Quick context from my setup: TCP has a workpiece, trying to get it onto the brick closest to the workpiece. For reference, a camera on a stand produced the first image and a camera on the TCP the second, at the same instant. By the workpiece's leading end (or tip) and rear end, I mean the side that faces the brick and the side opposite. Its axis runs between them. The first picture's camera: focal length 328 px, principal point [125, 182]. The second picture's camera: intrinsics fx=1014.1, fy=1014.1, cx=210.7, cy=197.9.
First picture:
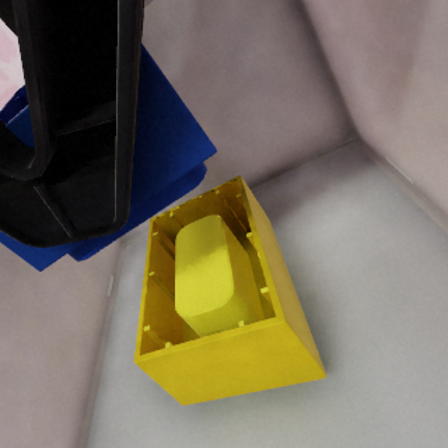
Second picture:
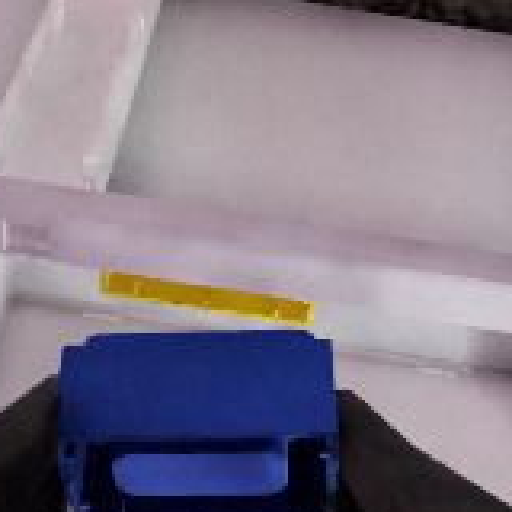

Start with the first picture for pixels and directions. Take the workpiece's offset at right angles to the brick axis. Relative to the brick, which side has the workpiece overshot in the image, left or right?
Right

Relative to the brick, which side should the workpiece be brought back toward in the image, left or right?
Left

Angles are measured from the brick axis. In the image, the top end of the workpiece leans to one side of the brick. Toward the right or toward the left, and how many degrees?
Toward the left, 2.9°

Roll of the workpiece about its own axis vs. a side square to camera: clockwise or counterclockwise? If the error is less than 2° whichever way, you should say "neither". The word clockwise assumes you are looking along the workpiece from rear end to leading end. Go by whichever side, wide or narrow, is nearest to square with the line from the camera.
clockwise

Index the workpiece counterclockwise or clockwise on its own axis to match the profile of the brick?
clockwise

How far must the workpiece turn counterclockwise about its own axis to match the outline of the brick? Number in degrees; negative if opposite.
-10.4

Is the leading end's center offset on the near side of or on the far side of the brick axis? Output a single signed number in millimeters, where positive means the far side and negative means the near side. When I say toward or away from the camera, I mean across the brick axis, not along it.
-2

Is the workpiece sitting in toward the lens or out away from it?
in

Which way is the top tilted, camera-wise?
Toward the camera.

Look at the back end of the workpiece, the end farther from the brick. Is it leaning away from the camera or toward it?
Toward it

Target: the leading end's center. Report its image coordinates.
[128, 163]

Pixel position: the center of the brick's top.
[195, 253]

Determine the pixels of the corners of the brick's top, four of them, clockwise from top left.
[149, 218], [241, 173], [287, 321], [132, 364]

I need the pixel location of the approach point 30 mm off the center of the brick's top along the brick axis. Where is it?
[123, 163]

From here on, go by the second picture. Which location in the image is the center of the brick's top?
[212, 263]

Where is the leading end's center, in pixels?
[203, 372]

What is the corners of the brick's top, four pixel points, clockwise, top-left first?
[103, 191], [338, 228], [310, 328], [98, 294]

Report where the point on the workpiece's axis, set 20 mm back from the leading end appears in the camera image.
[200, 466]

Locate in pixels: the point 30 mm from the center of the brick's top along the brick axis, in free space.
[194, 376]

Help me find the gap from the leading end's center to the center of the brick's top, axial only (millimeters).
30 mm

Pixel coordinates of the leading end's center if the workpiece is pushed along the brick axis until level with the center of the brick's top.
[220, 259]

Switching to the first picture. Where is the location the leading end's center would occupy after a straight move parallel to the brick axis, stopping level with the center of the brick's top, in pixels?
[202, 255]
